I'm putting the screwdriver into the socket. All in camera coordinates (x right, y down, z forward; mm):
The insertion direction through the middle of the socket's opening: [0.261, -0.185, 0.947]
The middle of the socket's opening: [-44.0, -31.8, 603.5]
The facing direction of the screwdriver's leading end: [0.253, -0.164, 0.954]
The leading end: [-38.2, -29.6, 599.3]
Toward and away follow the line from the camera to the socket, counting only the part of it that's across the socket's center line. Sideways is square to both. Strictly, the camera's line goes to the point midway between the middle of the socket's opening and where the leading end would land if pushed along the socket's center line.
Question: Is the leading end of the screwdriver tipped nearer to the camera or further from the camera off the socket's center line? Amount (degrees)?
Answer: Further, 0.9 deg

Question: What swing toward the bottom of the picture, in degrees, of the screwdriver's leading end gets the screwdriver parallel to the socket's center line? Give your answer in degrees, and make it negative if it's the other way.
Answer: -0.9

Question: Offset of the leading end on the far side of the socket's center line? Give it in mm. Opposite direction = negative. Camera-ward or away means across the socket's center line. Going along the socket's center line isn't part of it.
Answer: -5.7

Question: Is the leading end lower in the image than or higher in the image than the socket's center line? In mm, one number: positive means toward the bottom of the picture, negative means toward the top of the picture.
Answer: 4.0
